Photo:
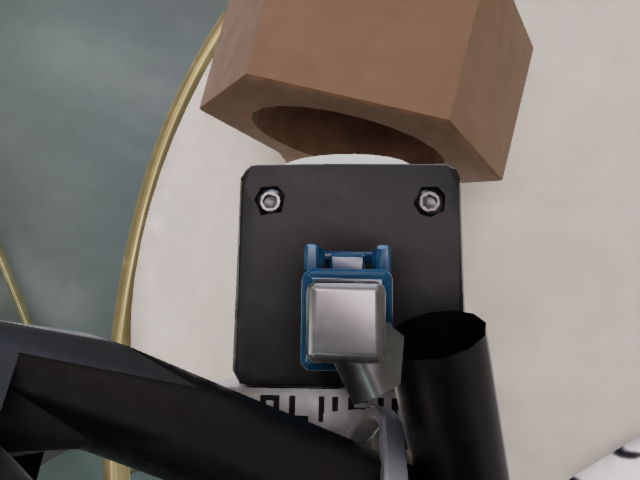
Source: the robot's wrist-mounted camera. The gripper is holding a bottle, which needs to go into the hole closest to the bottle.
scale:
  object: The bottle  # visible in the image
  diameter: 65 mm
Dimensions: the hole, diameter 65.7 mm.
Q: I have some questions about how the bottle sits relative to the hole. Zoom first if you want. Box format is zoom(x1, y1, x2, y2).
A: zoom(170, 0, 550, 380)
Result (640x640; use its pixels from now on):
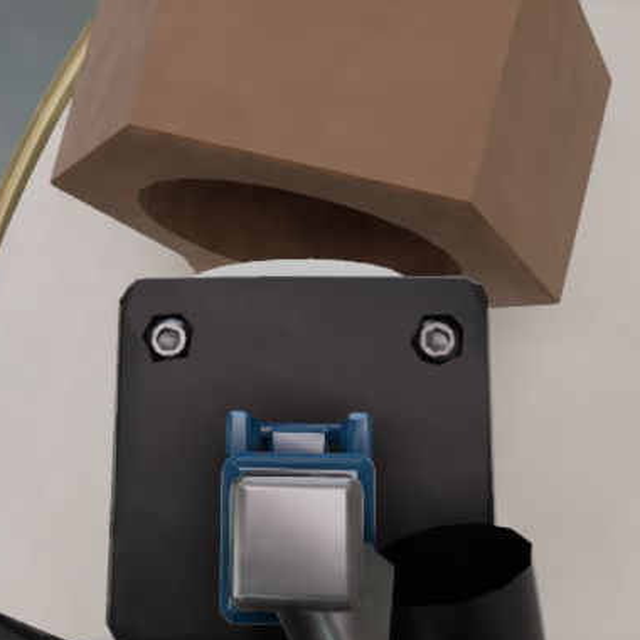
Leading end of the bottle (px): (296, 285)
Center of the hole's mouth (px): (298, 244)
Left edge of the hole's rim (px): (138, 203)
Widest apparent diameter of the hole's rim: 336 px
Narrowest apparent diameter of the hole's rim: 84 px
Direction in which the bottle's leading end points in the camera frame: [0.00, -1.00, 0.08]
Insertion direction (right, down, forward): [0.25, -0.97, 0.06]
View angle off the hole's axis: 76°
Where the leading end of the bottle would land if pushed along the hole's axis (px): (303, 257)

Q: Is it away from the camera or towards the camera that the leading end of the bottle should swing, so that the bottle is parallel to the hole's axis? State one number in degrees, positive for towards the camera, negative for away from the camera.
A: 1

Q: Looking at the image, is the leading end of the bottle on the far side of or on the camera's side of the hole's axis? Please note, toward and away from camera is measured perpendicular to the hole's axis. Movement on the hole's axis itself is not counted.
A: Far side

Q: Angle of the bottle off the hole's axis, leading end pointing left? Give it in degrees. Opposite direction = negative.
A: 14

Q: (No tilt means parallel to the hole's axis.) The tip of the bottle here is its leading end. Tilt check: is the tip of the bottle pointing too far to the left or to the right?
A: left
